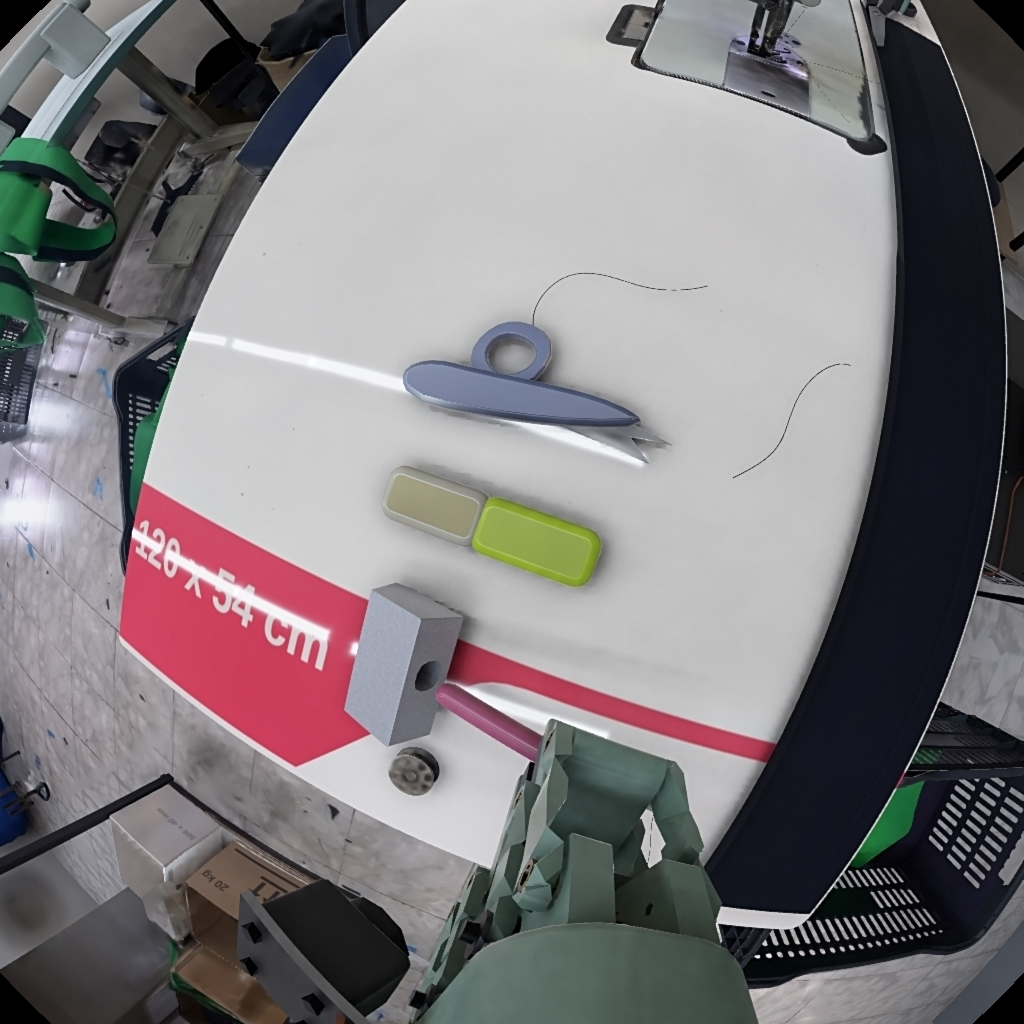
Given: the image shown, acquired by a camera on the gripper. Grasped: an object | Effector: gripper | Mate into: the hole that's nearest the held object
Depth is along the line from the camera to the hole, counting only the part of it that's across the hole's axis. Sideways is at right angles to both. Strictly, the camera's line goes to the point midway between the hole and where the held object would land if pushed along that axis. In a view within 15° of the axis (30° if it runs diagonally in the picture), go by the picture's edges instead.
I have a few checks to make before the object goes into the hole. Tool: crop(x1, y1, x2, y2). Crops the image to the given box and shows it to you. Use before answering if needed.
crop(380, 630, 520, 770)
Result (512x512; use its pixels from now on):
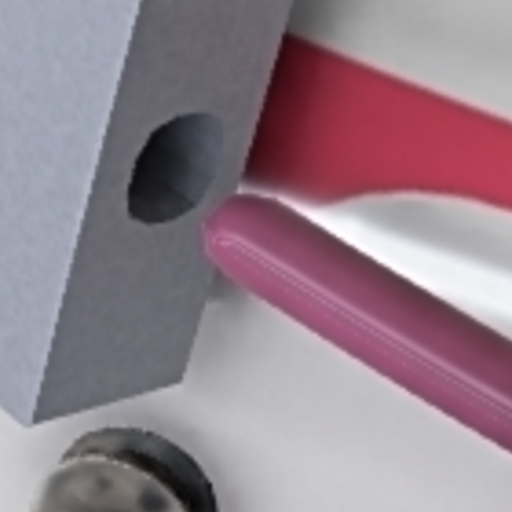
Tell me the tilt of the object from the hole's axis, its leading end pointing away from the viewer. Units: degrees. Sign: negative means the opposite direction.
-8
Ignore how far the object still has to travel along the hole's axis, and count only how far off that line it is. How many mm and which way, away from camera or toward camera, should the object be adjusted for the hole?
7.6 mm away from the camera.
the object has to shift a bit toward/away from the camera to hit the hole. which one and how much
away, 7.6 mm
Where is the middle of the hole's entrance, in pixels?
[176, 169]
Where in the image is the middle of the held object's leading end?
[216, 213]
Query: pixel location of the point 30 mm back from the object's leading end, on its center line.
[431, 348]
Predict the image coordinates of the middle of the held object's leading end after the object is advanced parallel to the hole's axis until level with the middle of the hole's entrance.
[136, 160]
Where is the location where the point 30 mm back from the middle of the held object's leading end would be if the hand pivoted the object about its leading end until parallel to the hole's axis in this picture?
[418, 341]
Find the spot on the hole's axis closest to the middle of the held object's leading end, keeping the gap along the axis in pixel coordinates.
[254, 220]
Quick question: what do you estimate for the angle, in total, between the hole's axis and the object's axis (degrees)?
8 degrees
